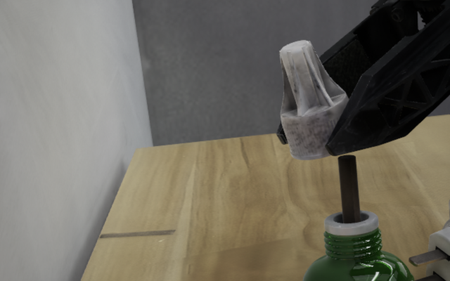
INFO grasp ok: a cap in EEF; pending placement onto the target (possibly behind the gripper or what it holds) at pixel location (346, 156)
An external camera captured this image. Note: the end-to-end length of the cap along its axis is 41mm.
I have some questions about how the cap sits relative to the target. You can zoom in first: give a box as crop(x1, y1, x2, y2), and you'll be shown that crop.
crop(270, 70, 390, 190)
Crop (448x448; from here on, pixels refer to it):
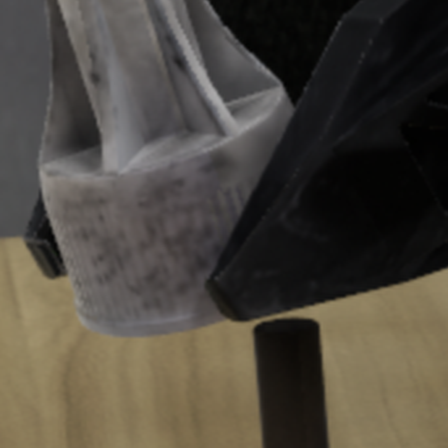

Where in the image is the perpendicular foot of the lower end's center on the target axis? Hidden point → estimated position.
[280, 264]

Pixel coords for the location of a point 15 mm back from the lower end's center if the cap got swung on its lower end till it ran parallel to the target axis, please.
[195, 133]

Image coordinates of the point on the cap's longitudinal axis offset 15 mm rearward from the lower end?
[166, 143]

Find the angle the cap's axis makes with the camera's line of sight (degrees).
70

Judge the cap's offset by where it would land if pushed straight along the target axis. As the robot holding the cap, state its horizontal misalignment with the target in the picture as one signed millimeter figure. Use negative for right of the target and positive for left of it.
+7 mm

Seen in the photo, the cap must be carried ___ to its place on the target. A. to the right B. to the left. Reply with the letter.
A

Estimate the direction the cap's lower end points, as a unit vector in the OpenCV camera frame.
[0.32, 0.90, 0.30]

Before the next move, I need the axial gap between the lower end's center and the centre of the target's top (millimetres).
6

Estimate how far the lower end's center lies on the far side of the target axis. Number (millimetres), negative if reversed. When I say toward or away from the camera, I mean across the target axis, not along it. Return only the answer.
-2

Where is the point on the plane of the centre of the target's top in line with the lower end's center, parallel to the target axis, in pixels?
[214, 336]

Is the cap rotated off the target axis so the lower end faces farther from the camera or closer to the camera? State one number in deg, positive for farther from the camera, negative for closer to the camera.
+7

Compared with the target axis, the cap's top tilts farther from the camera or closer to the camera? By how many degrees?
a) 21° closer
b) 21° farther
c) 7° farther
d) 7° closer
d

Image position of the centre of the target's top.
[285, 324]

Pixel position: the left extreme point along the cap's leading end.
[78, 314]

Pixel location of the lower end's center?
[208, 276]
